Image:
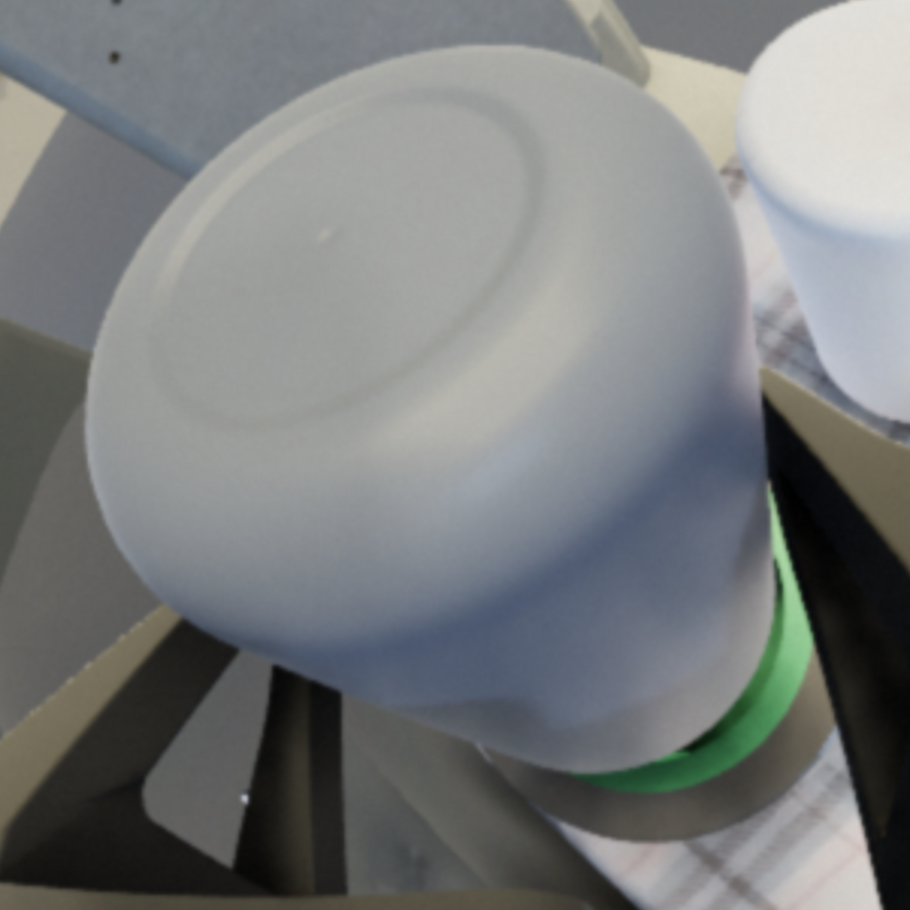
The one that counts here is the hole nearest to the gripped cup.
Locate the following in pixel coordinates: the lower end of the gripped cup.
(592, 591)
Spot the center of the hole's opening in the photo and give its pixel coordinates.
(636, 612)
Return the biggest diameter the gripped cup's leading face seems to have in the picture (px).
357 px
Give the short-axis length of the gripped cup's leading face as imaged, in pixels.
331 px
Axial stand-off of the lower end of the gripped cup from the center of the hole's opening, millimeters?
40.0 mm
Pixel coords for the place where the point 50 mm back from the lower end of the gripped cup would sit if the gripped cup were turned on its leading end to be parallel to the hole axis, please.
(445, 551)
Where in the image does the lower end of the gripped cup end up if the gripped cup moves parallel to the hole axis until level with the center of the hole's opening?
(661, 609)
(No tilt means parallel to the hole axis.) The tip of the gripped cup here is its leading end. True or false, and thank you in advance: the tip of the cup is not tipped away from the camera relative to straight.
False
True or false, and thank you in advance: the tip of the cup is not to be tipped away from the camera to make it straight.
True
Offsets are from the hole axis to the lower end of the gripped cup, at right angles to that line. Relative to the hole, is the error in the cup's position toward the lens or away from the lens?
Toward the lens
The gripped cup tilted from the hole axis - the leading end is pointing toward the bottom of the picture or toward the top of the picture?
Down
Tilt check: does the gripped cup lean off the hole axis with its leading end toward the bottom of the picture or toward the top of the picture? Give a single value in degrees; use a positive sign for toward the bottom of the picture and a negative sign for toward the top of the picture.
13
